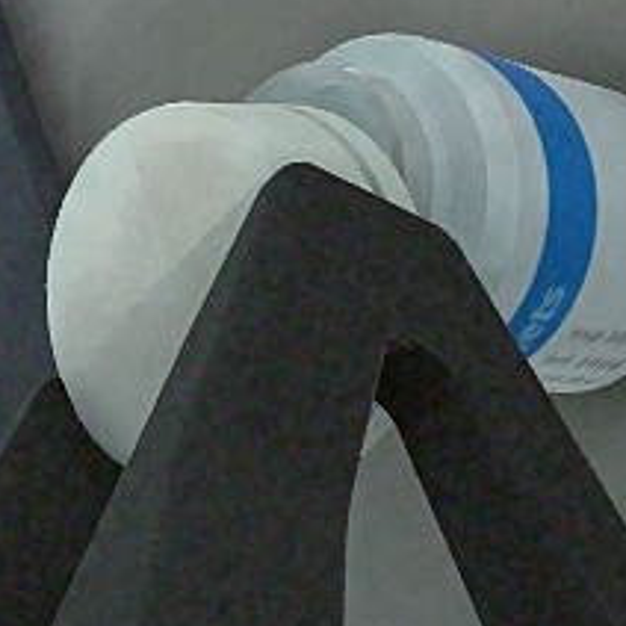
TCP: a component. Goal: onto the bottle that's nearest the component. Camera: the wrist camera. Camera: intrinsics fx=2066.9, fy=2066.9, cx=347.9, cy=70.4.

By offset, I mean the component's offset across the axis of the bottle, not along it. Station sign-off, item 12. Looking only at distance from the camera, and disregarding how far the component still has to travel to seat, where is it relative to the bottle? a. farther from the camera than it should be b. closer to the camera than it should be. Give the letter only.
b
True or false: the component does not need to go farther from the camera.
False
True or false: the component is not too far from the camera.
True
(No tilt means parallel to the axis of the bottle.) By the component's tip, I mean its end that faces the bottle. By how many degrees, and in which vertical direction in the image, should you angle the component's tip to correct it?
6° down
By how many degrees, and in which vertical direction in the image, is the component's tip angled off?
6° up
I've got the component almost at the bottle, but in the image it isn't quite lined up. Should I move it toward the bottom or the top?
top
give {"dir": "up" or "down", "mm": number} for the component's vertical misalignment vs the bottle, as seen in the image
{"dir": "down", "mm": 7.7}
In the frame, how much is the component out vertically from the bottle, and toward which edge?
7.7 mm, toward the bottom edge
